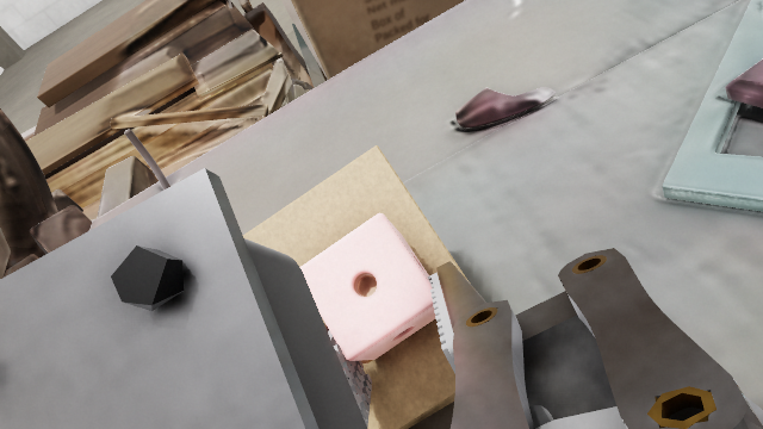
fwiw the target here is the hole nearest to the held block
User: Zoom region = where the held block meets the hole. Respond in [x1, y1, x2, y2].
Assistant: [290, 150, 520, 380]
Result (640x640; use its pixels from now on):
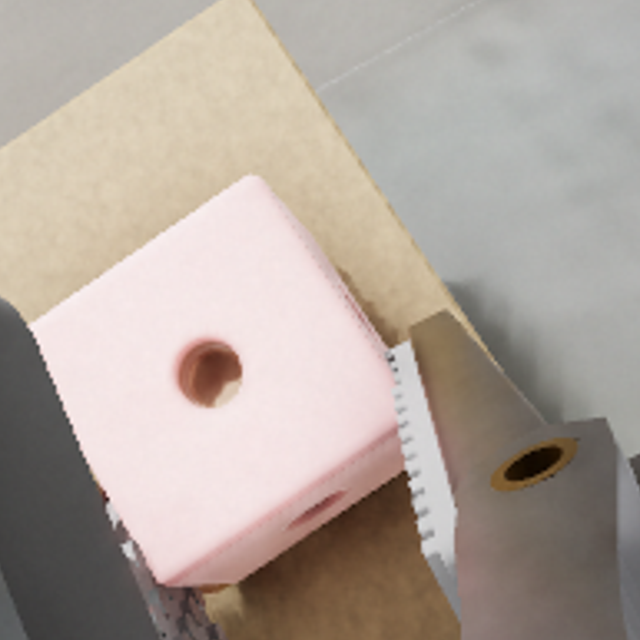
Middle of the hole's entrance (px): [250, 412]
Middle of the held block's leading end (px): [270, 403]
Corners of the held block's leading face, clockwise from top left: [101, 369], [307, 228], [449, 440], [232, 587]
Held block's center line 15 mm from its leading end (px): [241, 389]
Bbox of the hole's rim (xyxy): [79, 232, 433, 600]
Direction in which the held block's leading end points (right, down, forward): [0.21, 0.24, 0.95]
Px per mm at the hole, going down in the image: 8.7
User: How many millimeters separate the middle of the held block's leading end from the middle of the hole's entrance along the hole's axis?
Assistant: Unclear when looking along the axis: about 0 to 12 mm. A side view would settle it.
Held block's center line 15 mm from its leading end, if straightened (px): [239, 390]
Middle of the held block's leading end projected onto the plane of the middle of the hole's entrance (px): [271, 404]
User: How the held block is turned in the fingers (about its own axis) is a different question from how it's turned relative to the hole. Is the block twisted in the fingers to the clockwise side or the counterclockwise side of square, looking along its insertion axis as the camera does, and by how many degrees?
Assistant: the counterclockwise side, 8 degrees
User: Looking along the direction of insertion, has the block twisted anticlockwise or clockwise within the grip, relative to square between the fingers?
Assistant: anticlockwise
